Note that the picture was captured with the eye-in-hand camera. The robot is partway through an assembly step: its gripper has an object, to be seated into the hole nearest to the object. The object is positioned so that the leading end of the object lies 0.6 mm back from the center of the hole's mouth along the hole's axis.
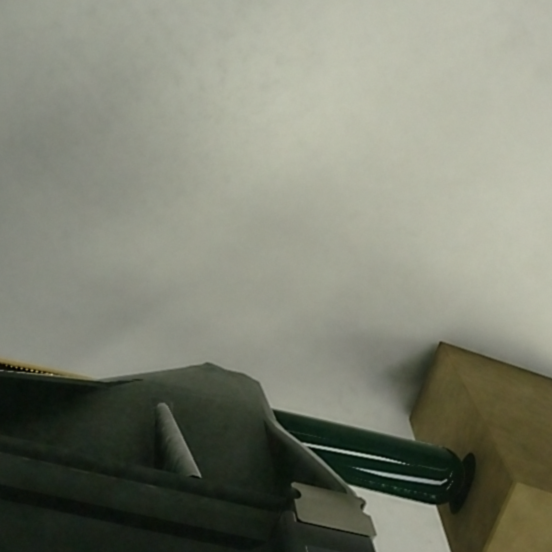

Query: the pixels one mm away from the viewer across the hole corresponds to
1.5
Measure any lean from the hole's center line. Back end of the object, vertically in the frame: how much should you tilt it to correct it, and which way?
4°, up
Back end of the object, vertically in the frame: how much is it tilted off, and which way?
4°, down
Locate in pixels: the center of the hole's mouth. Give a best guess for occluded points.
(462, 483)
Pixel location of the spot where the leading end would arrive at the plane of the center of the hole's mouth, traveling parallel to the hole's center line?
(462, 482)
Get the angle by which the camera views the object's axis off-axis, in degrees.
62°
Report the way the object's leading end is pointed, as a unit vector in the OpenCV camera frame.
[0.94, 0.28, 0.20]
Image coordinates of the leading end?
(460, 481)
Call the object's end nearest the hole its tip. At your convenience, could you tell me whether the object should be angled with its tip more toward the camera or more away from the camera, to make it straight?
Toward
